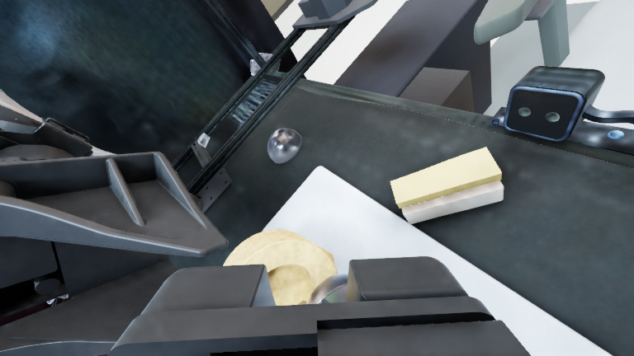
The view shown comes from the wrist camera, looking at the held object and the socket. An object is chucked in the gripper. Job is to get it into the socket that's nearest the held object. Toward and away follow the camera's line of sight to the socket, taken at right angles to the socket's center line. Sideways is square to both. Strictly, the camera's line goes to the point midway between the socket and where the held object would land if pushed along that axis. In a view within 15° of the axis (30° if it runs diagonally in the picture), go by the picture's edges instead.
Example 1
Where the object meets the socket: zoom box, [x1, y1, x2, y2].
[210, 106, 460, 356]
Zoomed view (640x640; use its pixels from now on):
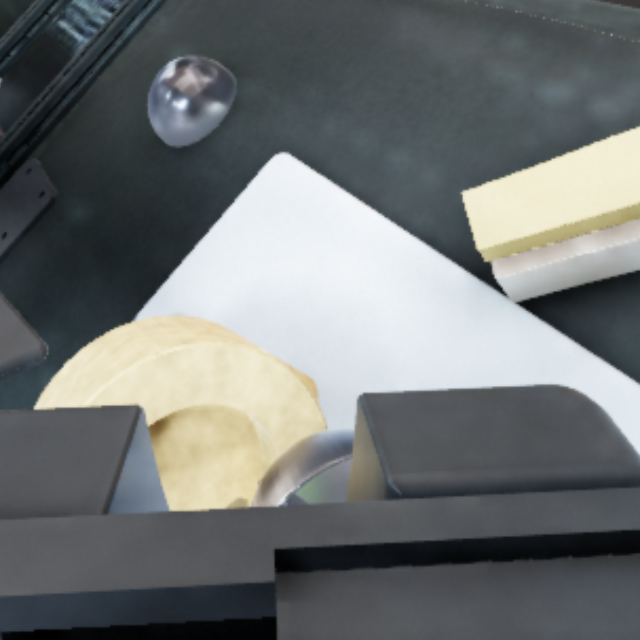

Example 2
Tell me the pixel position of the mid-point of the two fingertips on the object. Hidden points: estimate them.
(265, 512)

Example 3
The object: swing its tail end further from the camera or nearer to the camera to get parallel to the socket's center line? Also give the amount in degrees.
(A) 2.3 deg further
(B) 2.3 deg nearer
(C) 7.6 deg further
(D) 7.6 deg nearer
D

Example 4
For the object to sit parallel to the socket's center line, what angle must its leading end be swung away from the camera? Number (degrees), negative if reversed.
+7.6

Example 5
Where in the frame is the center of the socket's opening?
(197, 502)

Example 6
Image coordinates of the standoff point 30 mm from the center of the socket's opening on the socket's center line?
(240, 567)

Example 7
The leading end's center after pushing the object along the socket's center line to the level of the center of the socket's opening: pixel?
(292, 450)

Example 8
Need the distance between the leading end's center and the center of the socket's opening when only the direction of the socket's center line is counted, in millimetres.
11.8

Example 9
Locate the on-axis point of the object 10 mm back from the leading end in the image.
(327, 495)

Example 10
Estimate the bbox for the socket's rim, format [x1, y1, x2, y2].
[97, 404, 284, 602]

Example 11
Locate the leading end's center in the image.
(312, 468)

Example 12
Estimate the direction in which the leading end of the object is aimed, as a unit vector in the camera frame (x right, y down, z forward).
[-0.33, -0.26, 0.91]
